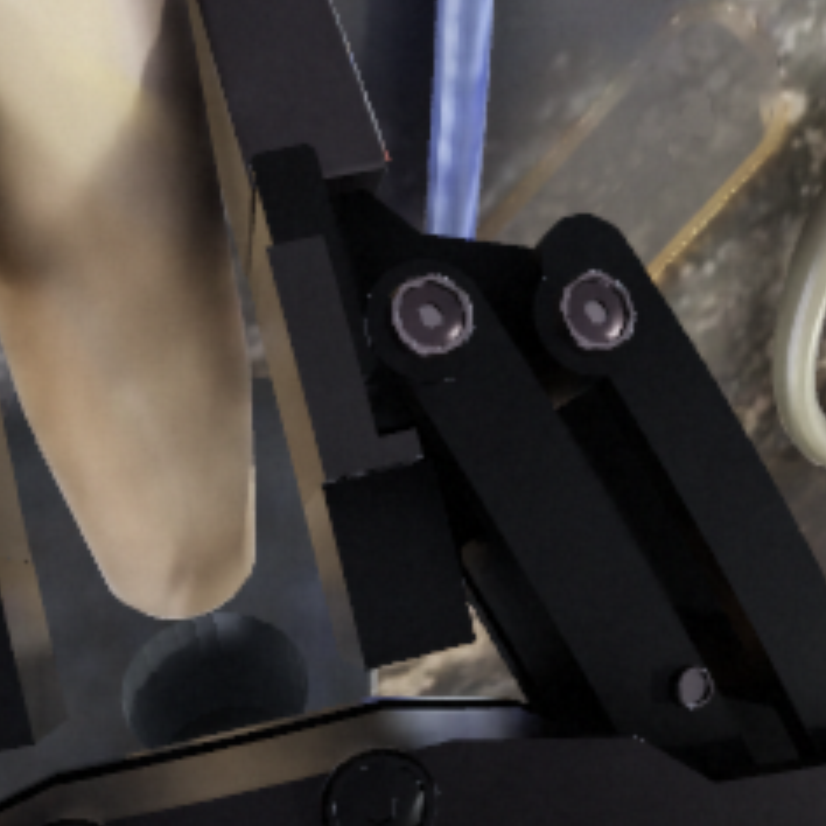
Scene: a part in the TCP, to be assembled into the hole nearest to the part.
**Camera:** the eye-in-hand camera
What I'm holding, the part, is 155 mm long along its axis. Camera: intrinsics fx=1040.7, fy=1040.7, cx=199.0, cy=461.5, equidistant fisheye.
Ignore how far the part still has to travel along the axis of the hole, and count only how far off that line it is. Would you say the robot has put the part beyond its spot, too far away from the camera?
Yes
